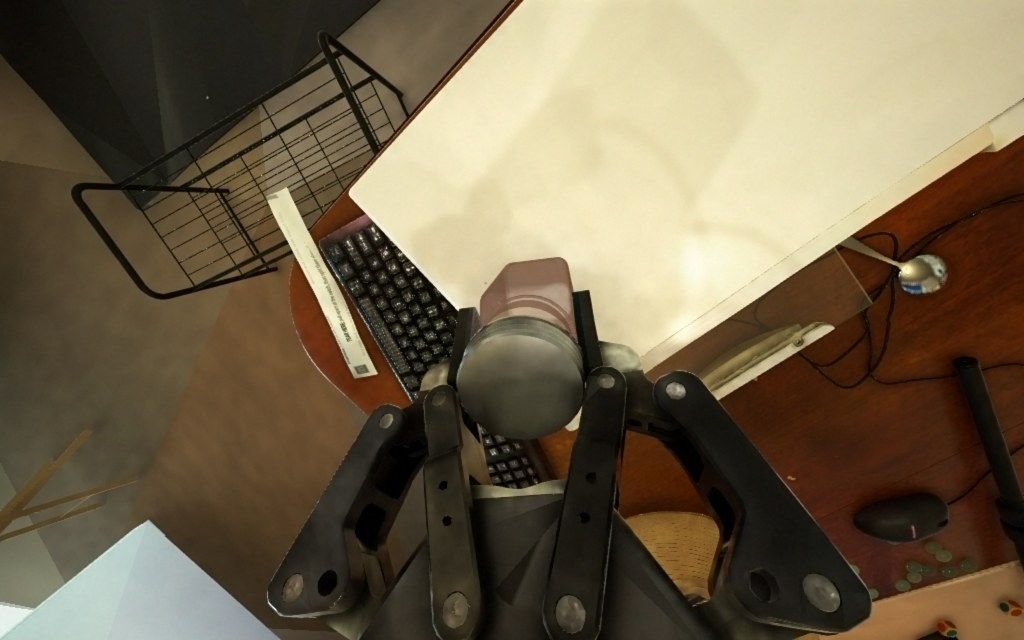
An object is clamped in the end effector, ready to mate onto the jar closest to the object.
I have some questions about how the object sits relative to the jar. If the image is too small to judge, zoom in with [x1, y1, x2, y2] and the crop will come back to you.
[440, 270, 630, 460]
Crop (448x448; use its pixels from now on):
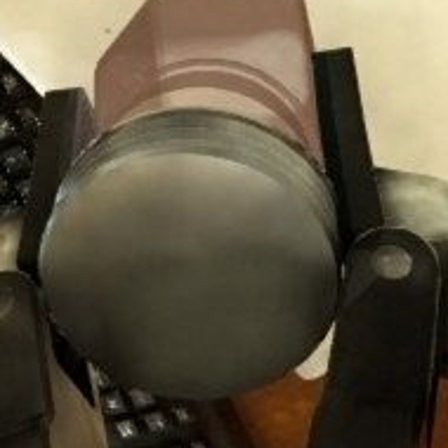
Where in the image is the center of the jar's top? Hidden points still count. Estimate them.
(200, 199)
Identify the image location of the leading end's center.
(196, 238)
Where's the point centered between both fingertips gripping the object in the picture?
(204, 93)
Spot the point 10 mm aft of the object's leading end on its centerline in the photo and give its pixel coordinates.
(192, 278)
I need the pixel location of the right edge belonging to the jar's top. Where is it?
(316, 210)
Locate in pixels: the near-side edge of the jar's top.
(210, 88)
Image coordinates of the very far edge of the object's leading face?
(186, 352)
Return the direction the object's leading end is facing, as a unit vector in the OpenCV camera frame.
[0.10, -0.43, 0.90]
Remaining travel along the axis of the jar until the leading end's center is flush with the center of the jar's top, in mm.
10.6 mm
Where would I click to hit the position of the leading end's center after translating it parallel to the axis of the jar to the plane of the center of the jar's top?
(199, 208)
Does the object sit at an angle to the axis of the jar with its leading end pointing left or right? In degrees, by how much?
1° right
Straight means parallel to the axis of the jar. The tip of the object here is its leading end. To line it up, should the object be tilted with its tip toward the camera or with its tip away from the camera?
Tilt it 7° with its tip away from the camera.
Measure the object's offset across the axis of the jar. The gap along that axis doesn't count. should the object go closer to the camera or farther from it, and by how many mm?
closer to the camera, 1.7 mm
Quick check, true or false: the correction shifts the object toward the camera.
True
